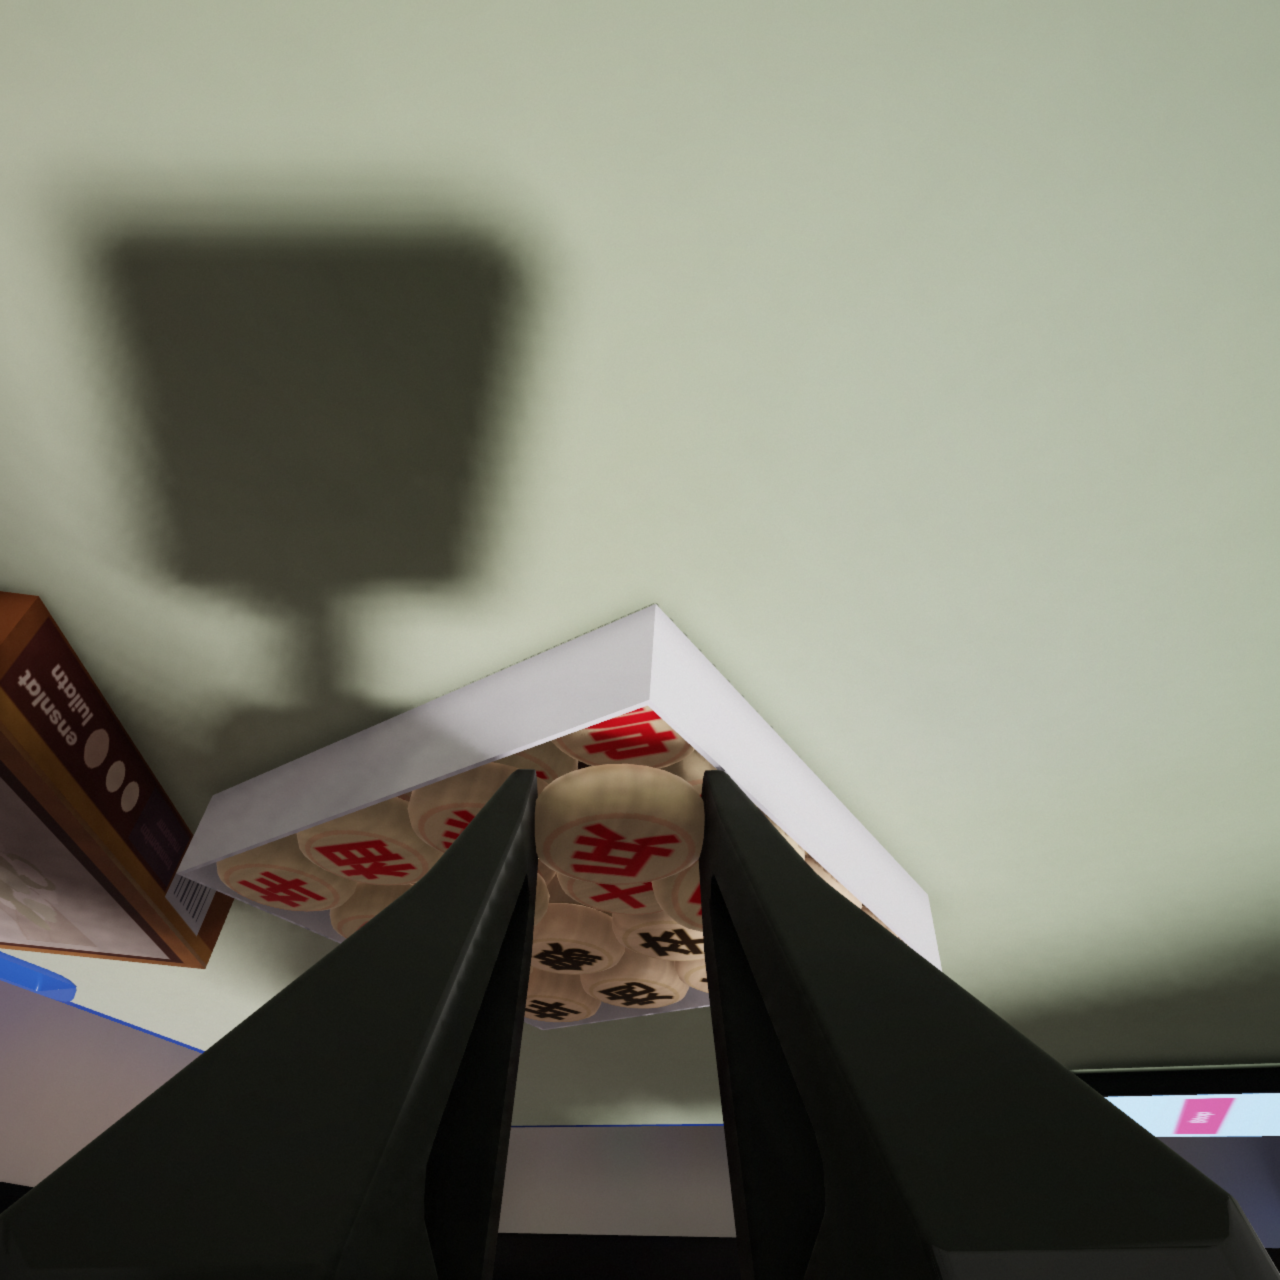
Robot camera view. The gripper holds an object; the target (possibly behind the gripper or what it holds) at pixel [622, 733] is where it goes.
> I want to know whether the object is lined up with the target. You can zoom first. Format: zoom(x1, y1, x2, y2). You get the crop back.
zoom(470, 570, 780, 880)
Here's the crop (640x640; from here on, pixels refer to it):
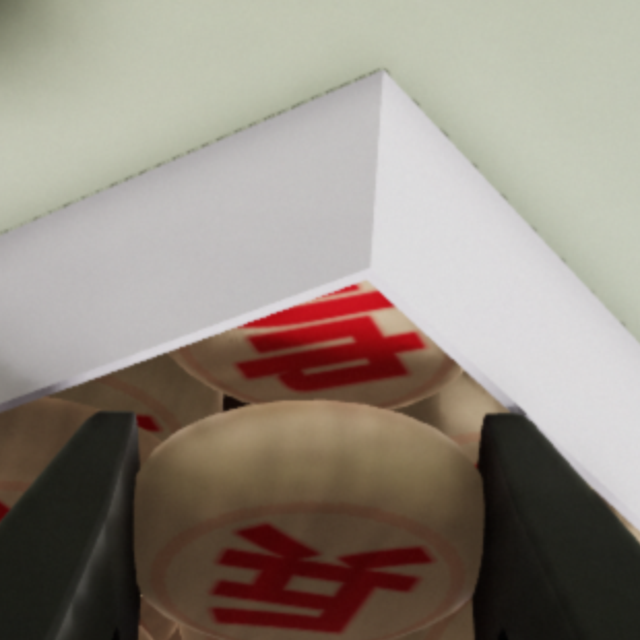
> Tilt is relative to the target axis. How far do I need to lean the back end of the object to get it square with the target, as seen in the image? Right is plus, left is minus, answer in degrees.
-4°
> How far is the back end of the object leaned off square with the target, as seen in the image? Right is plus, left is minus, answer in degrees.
4°
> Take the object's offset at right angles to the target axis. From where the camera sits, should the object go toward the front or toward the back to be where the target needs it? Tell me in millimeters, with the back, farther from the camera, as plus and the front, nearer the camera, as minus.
-4.3 mm
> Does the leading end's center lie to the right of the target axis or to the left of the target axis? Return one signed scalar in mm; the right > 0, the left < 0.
0.4
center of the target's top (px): (315,338)
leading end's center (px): (308,481)
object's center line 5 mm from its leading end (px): (308,543)
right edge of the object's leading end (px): (480,485)
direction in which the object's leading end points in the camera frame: [-0.02, -0.74, 0.67]
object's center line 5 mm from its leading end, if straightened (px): (302,544)
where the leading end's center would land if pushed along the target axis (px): (318,370)
